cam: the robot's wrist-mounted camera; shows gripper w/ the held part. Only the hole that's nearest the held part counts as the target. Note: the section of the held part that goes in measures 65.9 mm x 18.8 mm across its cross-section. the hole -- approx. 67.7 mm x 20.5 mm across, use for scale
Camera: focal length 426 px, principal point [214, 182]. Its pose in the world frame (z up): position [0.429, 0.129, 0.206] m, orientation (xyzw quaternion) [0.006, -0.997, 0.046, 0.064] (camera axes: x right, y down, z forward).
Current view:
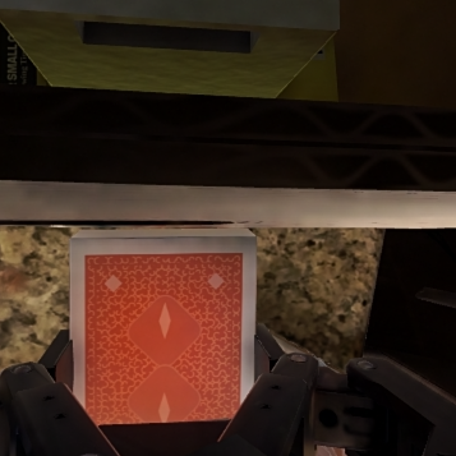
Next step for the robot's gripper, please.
Swing the held part's tail end 8° towards the camera, pivoting on its leading end. Move the held part 1.6 mm towards the camera. Then guide it straight in.
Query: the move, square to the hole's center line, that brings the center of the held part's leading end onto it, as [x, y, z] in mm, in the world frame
[-0.1, 0.0, 1.6]
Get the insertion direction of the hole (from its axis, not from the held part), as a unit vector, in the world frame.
[0.00, -1.00, 0.00]
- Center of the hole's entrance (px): [169, 38]
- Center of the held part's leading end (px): [165, 232]
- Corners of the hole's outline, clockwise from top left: [72, 19], [262, 32], [250, 53], [83, 43]
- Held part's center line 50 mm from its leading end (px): [165, 364]
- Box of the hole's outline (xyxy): [72, 19, 262, 53]
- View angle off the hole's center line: 66°
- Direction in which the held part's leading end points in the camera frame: [0.01, -1.00, -0.06]
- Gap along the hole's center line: 74.1 mm
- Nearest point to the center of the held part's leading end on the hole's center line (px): [166, 232]
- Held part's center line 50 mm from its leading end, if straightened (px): [163, 372]
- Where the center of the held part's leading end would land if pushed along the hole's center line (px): [168, 39]
